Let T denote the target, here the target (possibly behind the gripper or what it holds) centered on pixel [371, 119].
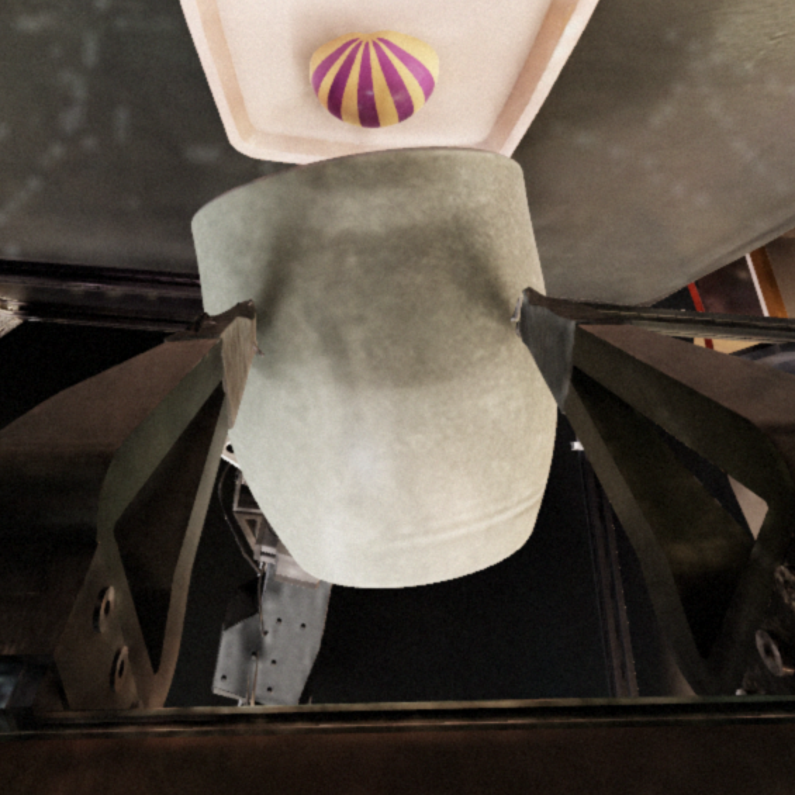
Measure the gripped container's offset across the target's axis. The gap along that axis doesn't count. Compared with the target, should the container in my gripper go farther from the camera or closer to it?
It should go closer to the camera.

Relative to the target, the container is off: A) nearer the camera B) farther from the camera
B

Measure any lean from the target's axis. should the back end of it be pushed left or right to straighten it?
left

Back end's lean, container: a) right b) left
a

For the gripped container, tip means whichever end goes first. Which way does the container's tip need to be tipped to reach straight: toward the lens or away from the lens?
Away from the lens, by 12°.

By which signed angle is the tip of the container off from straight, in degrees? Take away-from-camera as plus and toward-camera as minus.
-12°

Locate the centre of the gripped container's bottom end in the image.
(357, 204)

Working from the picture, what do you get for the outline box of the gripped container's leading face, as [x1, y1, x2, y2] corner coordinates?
[193, 143, 519, 242]

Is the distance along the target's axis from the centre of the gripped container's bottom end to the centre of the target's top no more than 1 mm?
no

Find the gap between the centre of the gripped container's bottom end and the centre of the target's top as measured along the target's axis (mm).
38.7

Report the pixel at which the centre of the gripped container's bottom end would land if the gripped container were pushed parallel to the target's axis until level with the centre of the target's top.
(362, 122)

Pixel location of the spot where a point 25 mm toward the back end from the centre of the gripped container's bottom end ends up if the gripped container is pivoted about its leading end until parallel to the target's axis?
(353, 266)

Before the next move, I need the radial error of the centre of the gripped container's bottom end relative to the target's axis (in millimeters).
4.6
